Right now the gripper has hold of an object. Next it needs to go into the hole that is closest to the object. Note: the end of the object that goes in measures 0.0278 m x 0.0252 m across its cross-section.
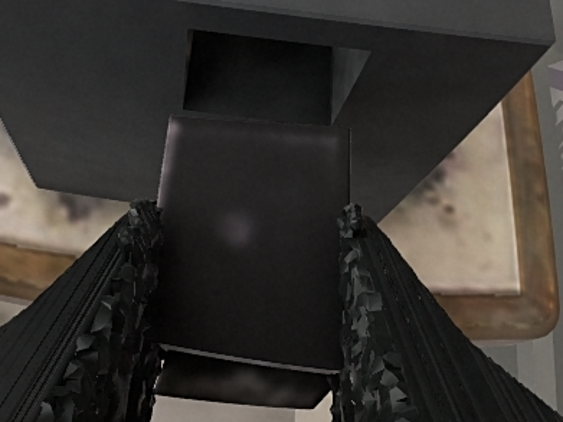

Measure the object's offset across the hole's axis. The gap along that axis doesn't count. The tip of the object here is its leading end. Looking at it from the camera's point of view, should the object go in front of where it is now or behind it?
front

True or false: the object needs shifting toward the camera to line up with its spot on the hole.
True

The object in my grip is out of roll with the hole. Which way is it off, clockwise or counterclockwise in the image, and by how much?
Counterclockwise, by 7.7°.
